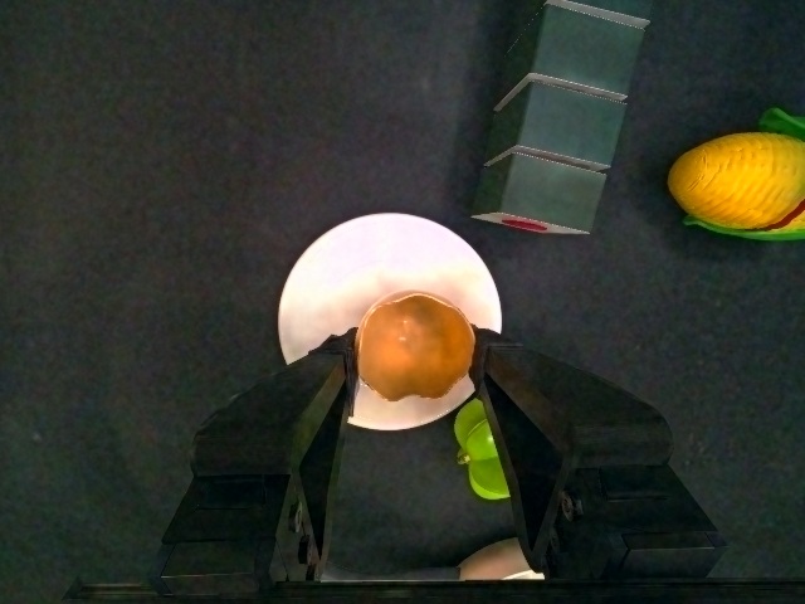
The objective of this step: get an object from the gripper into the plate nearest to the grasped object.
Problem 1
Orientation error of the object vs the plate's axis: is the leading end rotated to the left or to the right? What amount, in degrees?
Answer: Left, 4°
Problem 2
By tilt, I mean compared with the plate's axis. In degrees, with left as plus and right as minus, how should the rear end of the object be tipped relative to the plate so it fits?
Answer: +4°
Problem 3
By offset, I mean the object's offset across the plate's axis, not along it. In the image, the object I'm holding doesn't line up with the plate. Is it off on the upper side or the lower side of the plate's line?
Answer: upper
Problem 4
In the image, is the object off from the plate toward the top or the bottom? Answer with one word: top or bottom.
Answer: top
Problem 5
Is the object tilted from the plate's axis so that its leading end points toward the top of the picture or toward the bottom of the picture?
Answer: Up
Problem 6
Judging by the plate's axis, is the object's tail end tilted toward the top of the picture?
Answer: No
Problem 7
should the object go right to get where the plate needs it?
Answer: no
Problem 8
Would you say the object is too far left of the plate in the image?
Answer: No
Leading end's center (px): (403, 319)
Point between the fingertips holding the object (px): (412, 332)
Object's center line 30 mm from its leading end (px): (416, 354)
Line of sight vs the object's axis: 26°
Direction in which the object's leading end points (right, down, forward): [-0.16, -0.37, 0.92]
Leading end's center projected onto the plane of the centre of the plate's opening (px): (402, 316)
